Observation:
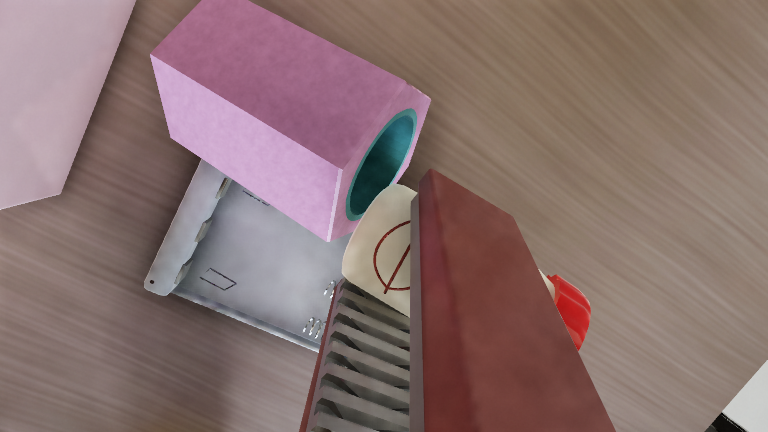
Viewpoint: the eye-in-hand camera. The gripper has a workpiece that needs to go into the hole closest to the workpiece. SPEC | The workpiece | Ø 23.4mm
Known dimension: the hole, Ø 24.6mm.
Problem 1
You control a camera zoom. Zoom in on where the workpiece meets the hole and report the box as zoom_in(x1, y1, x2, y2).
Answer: zoom_in(190, 40, 540, 390)
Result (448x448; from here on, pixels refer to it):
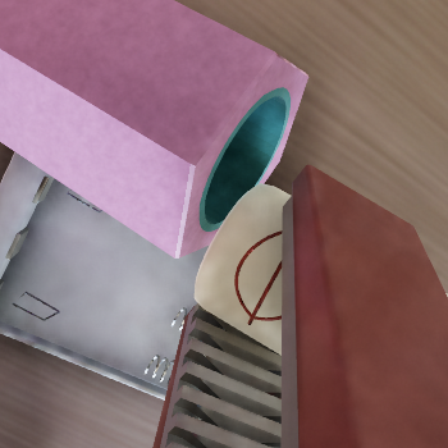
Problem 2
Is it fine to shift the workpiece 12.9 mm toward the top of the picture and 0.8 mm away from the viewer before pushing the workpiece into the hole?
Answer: Not yet. Tilt the workpiece's back end 2° toward the bottom of the picture and 5° toward the viewer, pivoting on its leading end. Then make that move, and slide it straight in.
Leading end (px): (225, 239)
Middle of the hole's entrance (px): (247, 162)
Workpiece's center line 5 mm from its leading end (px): (251, 254)
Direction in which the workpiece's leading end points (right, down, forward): [-0.86, -0.48, 0.15]
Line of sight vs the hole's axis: 73°
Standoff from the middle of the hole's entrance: 3.9 mm
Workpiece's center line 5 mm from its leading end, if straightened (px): (250, 255)
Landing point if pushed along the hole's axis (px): (206, 227)
